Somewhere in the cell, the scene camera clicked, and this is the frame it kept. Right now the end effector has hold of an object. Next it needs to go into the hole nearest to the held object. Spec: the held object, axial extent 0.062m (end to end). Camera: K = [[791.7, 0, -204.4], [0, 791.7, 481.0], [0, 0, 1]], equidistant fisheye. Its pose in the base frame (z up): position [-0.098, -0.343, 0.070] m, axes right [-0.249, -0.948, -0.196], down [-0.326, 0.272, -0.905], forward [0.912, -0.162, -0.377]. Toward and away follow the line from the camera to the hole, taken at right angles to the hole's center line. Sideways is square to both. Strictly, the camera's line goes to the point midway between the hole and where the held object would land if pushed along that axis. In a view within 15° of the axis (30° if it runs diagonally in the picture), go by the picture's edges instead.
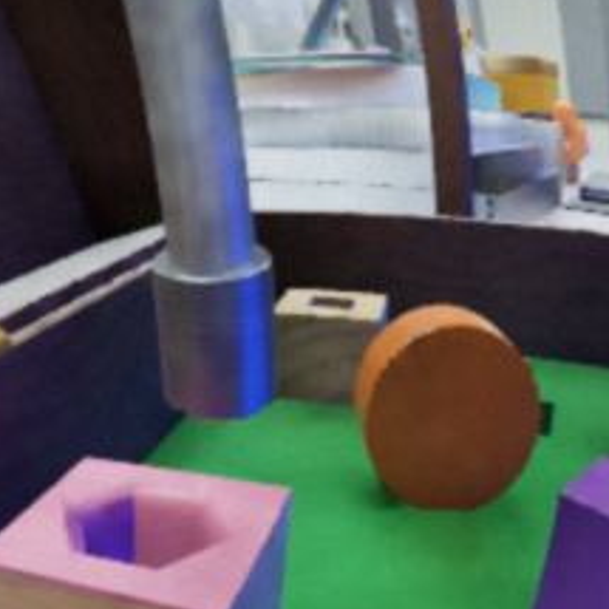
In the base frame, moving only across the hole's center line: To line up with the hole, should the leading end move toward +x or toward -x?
+x
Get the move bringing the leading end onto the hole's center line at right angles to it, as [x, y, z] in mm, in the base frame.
[2.4, 8.3, 0.0]
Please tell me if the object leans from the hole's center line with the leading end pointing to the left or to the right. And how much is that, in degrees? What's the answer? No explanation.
right, 2°
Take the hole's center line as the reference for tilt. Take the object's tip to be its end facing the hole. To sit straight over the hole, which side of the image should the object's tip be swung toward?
Left
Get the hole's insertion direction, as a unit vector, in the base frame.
[0.00, 0.00, -1.00]
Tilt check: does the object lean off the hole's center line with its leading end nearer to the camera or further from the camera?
further
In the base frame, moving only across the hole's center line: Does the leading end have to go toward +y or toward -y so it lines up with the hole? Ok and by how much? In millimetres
+y, 8 mm
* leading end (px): [220, 393]
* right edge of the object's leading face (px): [276, 391]
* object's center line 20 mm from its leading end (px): [203, 192]
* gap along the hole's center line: 12 mm
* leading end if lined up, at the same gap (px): [141, 407]
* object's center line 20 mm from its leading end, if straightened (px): [208, 186]
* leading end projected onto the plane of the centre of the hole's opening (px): [219, 505]
